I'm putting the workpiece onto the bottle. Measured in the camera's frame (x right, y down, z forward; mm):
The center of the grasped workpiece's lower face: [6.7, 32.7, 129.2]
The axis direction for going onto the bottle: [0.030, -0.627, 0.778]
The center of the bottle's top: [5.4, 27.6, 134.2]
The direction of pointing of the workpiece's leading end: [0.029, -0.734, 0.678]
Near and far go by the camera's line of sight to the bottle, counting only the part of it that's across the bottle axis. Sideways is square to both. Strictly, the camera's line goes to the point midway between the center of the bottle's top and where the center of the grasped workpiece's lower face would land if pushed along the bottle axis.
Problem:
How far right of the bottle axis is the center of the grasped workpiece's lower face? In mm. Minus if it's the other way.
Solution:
1
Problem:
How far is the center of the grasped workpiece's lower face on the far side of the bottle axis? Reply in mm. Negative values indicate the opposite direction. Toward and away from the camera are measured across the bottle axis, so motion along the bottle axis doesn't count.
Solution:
1
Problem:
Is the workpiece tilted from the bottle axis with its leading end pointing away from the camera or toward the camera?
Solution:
Toward
